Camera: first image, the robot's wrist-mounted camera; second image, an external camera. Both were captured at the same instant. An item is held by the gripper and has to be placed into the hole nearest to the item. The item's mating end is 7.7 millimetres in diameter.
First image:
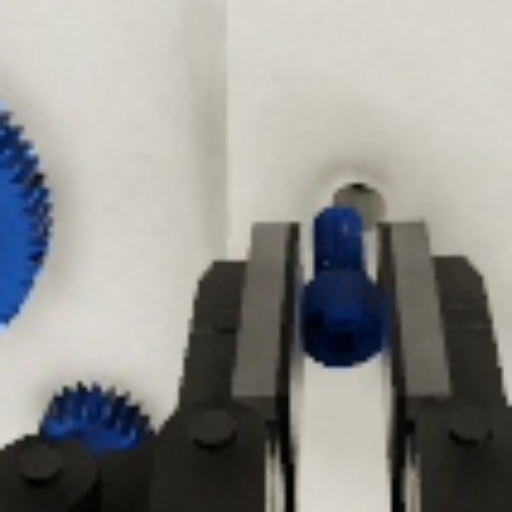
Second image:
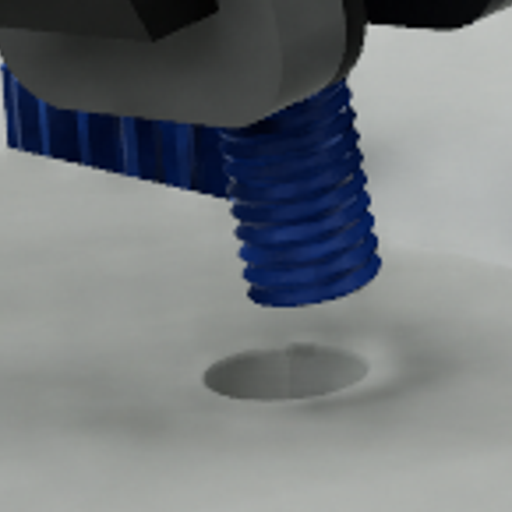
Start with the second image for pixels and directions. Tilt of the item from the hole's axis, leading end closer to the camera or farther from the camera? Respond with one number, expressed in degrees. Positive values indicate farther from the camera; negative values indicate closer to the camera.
1

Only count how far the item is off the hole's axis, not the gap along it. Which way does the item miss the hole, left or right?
right

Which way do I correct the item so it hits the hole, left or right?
left

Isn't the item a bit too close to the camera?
No
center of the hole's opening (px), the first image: (357, 209)
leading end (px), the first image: (337, 224)
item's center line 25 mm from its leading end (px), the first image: (341, 329)
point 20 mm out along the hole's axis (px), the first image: (351, 282)
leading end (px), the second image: (314, 281)
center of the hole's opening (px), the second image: (286, 369)
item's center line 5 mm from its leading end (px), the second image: (299, 197)
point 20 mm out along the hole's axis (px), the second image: (259, 23)
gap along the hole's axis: 0.004 m
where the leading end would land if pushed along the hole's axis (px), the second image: (319, 353)
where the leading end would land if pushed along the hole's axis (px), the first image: (338, 210)

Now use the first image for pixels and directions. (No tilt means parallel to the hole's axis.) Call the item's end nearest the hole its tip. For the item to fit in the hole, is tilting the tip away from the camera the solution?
Yes

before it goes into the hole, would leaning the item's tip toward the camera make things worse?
yes

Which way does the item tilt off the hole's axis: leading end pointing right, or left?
left

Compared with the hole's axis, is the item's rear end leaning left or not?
no
